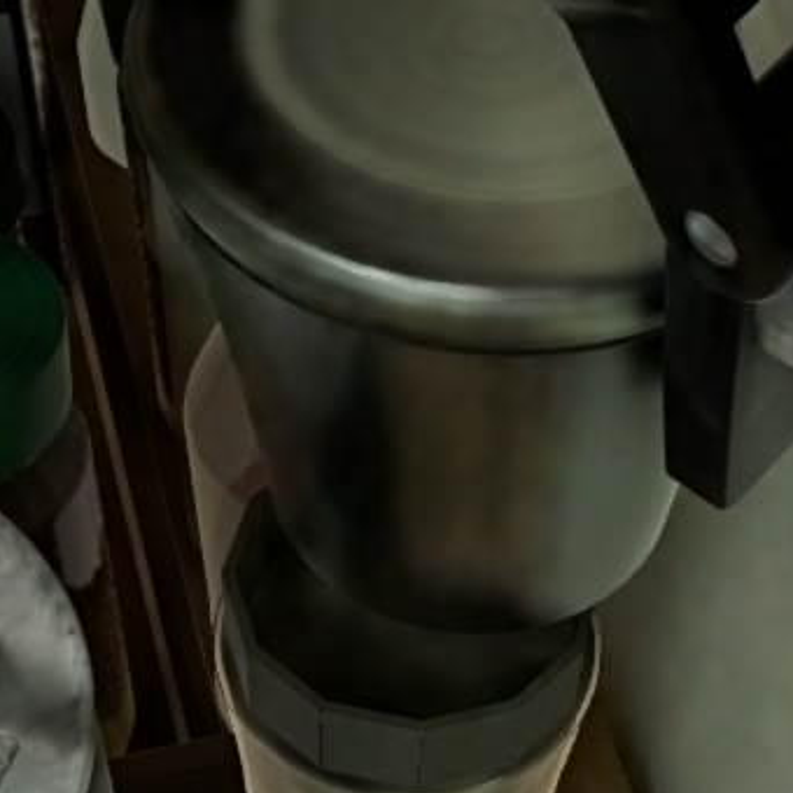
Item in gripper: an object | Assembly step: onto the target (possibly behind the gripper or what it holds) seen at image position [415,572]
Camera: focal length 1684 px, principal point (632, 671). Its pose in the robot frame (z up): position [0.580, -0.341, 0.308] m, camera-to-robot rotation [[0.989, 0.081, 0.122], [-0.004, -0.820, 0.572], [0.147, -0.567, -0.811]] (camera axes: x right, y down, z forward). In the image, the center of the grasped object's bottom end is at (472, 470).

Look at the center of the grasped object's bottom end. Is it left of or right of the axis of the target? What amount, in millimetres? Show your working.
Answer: Leading end at (472, 470), target at (415, 572)
Gap along the axis ≈ 4.4 mm
Pushed straight on, it lands at (470, 494)
Its miss has a component of 47.6 px right
Scale that way ≈ 8.43 px/mm
Offset = 47.6 / 8.43 = 5.6 mm
Answer: right, 5.6 mm

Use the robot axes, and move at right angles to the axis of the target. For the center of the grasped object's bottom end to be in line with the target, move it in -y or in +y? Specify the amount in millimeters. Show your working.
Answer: Move right ≈ -5.7 mm, along [1.00, -0.01, 0.00]
Move away from the camera ≈ -12.9 mm, along [0.01, 1.00, 0.00]
y: -5.7 × -0.01 + -12.9 × 1.0 = -12.8 mm
Answer: -y, 12.8 mm

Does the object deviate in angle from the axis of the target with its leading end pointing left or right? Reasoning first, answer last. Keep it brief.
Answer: Leading end at (472, 470)
50 mm back along its center line: (490, 131)
If it were straight, that would be at (508, 123)
The difference has a component of 17.4 px left
At about 10.55 px/mm, that's 17.4 / 10.55 = 1.6 mm
Its back end leans asin(1.6 / 50) = 2° that way, so its leading end points right
Answer: right

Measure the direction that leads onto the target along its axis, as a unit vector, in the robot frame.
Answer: [0.00, 0.00, -1.00]

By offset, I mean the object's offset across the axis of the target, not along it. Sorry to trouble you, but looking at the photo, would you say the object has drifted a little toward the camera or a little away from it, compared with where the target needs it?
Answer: away

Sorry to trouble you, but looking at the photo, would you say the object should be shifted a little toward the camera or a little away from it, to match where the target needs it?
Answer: toward

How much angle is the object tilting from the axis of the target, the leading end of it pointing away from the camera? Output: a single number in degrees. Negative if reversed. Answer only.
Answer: +2

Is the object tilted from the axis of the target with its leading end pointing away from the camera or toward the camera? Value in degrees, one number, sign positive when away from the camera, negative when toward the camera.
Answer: +2

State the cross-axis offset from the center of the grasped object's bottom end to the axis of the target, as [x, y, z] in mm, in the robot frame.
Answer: [-5.7, -12.8, 0.0]

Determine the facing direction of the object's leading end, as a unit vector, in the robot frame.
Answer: [0.03, 0.03, -1.00]

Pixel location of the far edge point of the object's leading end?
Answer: (483, 325)

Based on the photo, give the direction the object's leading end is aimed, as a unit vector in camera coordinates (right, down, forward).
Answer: [-0.11, 0.54, 0.83]

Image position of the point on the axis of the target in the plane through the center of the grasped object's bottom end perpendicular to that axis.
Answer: (416, 549)
